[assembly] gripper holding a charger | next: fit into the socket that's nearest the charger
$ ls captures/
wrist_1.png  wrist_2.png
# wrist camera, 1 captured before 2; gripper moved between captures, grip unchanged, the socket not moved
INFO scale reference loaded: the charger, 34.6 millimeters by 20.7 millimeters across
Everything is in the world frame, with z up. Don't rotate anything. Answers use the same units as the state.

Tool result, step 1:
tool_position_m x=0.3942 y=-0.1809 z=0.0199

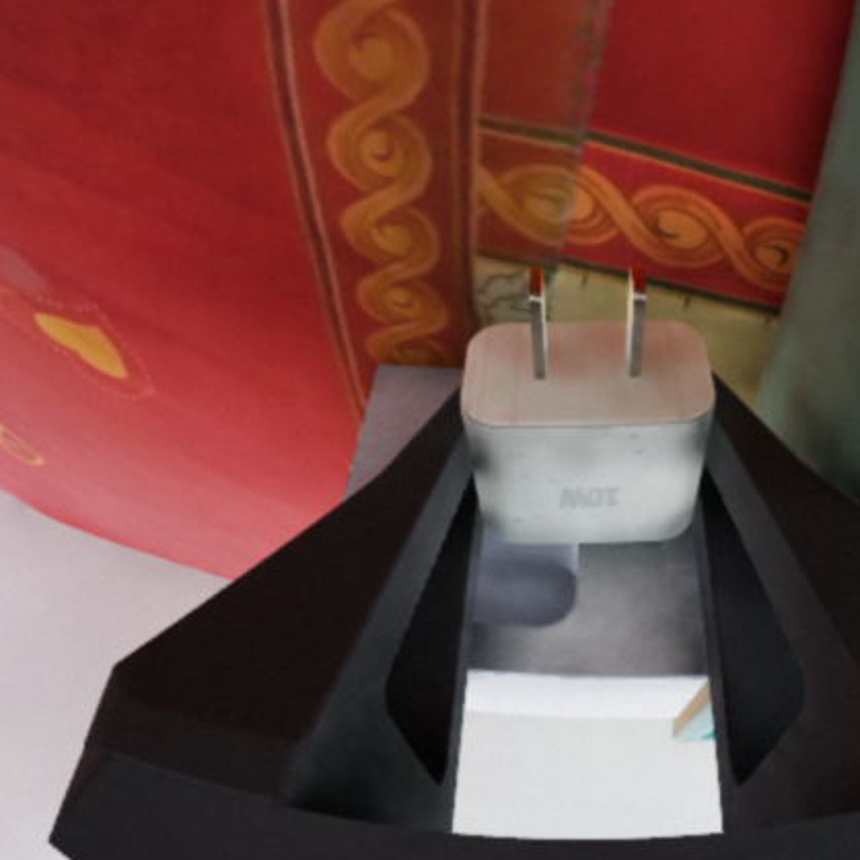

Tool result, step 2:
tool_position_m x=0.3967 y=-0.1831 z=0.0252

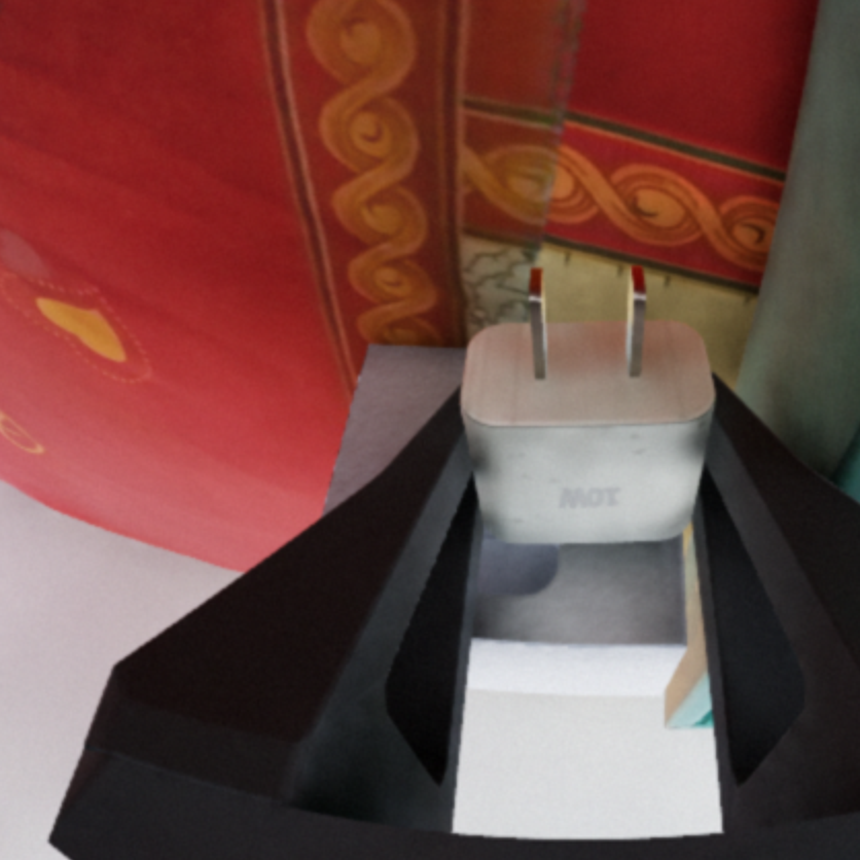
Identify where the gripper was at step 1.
x=0.3942 y=-0.1809 z=0.0199
